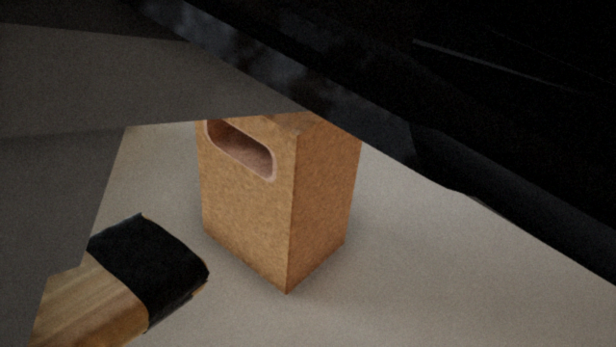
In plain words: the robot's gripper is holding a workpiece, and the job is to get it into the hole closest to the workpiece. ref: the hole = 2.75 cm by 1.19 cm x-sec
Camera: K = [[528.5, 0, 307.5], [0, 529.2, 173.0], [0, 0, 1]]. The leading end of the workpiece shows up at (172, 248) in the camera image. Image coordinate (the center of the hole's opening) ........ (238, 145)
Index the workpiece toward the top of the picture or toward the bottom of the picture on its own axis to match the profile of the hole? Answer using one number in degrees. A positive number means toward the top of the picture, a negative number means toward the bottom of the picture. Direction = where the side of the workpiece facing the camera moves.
3
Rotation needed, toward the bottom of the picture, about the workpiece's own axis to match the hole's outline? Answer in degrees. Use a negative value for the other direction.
-3
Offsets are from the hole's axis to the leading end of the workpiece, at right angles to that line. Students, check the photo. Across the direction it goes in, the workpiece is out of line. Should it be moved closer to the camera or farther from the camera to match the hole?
Farther
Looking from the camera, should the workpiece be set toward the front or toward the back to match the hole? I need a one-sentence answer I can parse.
It should be set toward the back.
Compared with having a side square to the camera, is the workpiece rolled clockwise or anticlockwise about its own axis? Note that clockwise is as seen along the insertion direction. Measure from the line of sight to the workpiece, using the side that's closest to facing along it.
anticlockwise
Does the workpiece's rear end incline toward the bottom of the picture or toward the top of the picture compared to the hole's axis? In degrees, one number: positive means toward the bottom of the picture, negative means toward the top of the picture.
-4
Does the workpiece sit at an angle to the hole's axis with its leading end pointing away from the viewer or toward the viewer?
away
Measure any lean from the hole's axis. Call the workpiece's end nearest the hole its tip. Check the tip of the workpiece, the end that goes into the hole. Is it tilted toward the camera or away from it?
Away from it
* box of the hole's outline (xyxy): [206, 113, 272, 178]
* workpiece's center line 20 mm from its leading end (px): (104, 289)
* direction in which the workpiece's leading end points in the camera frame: [0.57, -0.35, 0.75]
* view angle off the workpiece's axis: 58°
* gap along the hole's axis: 35.5 mm
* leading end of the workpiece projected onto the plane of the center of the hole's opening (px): (270, 180)
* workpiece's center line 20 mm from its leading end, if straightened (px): (102, 297)
